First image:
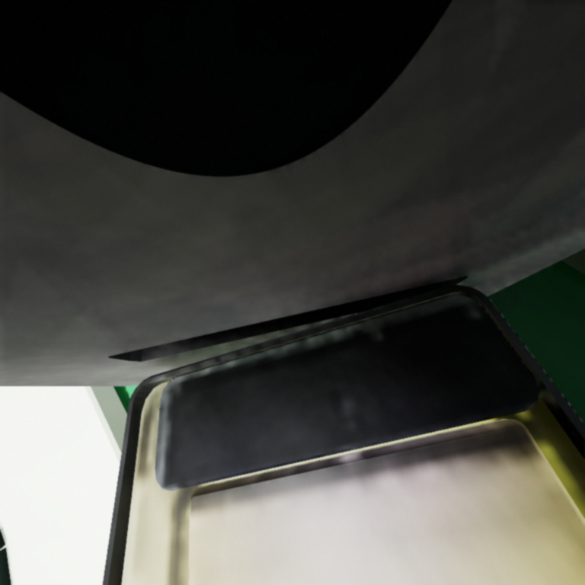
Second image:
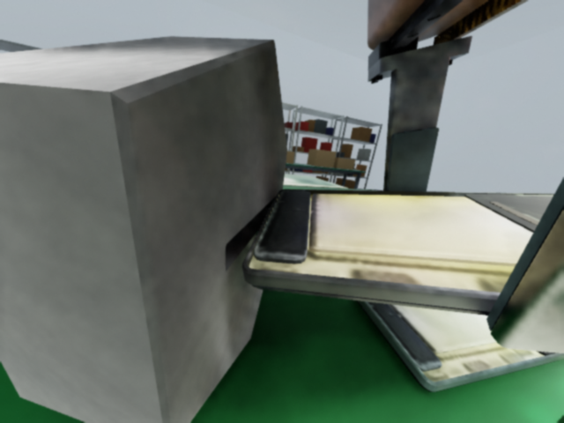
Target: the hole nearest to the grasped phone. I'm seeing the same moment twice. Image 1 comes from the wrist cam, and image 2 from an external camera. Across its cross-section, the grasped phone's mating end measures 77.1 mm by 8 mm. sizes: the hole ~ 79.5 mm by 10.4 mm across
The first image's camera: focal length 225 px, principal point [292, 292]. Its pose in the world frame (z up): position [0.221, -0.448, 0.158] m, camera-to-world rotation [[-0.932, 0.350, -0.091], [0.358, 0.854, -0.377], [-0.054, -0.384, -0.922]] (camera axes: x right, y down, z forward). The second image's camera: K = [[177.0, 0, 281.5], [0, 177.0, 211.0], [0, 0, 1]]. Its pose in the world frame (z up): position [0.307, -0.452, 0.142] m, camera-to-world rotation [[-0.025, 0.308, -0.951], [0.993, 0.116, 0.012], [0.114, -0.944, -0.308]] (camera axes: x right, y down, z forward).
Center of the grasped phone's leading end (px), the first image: [290, 339]
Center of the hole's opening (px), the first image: [294, 321]
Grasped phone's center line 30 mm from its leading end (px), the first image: [328, 517]
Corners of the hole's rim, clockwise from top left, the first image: [104, 357], [470, 275], [443, 293], [139, 362]
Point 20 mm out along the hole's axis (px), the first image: [315, 416]
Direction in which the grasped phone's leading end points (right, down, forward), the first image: [-0.21, -0.84, 0.50]
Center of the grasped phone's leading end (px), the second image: [266, 221]
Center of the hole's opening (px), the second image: [260, 219]
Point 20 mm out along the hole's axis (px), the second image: [297, 225]
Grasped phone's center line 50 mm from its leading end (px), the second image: [368, 226]
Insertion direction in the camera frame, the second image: [-0.98, -0.16, 0.13]
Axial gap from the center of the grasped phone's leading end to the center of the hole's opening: 4 mm
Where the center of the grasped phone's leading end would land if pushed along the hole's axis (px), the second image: [259, 220]
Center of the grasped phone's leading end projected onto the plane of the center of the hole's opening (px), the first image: [286, 323]

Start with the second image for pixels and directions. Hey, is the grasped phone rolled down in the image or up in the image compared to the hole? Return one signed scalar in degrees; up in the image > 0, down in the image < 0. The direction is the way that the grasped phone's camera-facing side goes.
-10.9

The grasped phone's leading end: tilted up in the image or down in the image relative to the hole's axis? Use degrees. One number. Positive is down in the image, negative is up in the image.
6.9

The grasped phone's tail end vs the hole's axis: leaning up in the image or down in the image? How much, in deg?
Up, 6.9°

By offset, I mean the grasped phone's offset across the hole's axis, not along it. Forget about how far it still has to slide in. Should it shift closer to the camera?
No

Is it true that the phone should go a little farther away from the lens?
Yes

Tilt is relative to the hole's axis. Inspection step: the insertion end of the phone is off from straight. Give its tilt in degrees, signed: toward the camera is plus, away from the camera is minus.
-2.6°

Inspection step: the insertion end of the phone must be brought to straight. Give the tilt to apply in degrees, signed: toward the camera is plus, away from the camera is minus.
2.6°
